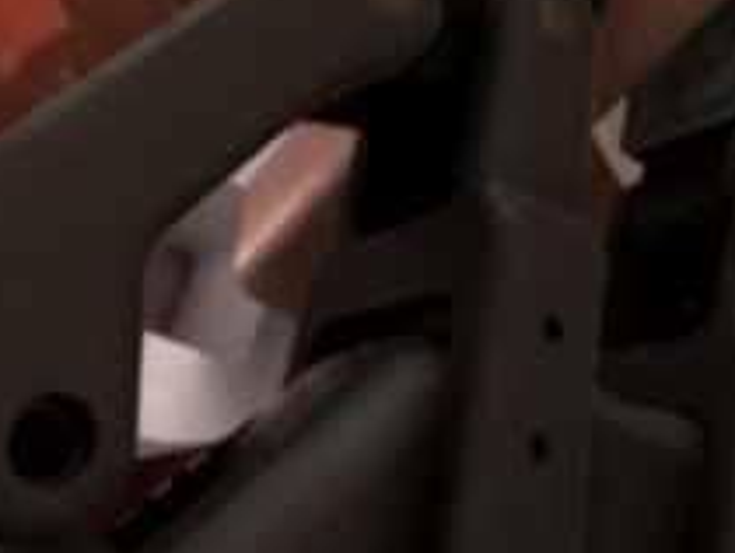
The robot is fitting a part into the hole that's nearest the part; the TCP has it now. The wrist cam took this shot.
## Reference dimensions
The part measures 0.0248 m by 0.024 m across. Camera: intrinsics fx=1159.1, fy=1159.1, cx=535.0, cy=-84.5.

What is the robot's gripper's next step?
Tilt the part's rear end 19° down in the image and 20° towards the camera, pivoting on its leading end. Turn it 2° counterclockwise, as seen from its rear end. Shift the part 6.6 mm up in the image and 11.8 mm towards the camera. Then slide it straight in.

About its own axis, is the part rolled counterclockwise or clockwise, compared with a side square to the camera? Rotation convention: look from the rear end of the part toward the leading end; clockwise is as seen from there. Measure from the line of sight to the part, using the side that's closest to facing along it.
counterclockwise

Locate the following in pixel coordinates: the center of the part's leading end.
(307, 258)

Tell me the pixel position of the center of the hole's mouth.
(200, 256)

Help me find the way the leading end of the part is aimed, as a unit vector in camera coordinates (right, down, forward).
[-0.64, 0.69, 0.32]

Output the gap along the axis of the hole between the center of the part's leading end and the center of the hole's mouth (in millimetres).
9.0 mm

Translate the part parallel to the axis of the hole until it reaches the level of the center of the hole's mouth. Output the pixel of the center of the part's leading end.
(280, 269)

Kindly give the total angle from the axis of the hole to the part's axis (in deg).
27°
